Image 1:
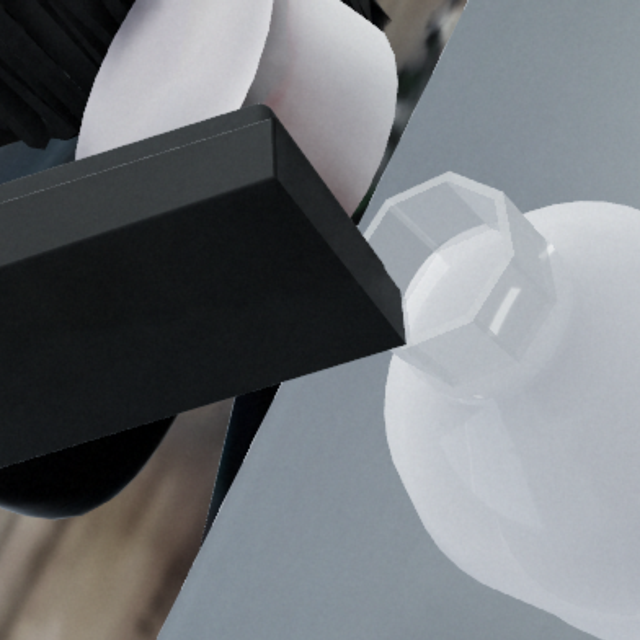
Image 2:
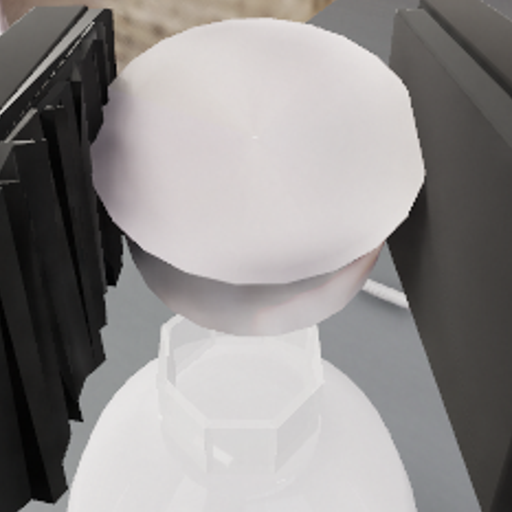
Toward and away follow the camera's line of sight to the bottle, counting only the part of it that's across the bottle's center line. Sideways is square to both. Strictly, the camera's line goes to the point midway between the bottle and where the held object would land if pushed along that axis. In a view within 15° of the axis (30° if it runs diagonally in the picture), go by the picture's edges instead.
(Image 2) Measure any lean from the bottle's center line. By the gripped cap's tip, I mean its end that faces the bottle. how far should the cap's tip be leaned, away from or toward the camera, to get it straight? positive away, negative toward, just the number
-15°
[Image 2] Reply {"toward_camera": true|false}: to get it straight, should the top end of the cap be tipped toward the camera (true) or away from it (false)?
{"toward_camera": false}
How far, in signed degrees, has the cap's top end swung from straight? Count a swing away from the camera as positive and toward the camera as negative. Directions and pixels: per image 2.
-15°
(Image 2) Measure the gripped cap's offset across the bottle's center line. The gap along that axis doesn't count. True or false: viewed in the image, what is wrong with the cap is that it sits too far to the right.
True
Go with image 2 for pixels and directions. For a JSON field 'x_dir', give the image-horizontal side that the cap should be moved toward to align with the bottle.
left
